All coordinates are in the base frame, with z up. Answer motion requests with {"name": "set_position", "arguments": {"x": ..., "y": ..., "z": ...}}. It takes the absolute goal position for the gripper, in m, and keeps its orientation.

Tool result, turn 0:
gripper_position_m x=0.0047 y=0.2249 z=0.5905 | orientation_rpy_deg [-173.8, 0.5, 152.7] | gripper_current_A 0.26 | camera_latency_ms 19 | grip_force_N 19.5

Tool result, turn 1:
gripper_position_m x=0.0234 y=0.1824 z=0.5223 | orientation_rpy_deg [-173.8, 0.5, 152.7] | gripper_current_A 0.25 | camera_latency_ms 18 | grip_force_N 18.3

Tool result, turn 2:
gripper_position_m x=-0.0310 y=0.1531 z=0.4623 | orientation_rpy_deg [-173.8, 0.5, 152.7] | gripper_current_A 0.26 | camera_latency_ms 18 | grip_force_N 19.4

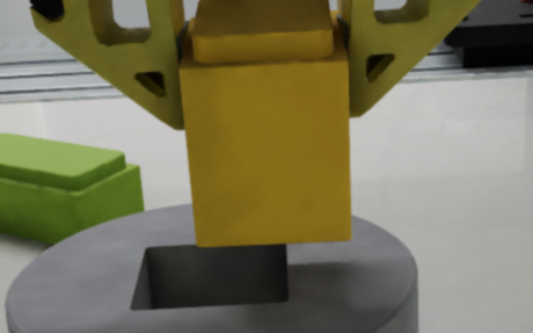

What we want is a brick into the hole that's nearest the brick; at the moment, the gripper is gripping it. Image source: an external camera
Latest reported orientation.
[-173.8, 0.5, 152.7]
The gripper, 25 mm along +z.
{"name": "set_position", "arguments": {"x": -0.0310, "y": 0.1531, "z": 0.4873}}
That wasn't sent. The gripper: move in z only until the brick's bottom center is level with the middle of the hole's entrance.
{"name": "set_position", "arguments": {"x": -0.0310, "y": 0.1531, "z": 0.4470}}
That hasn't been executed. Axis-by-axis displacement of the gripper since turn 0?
x=-0.0357 y=-0.0718 z=-0.1282
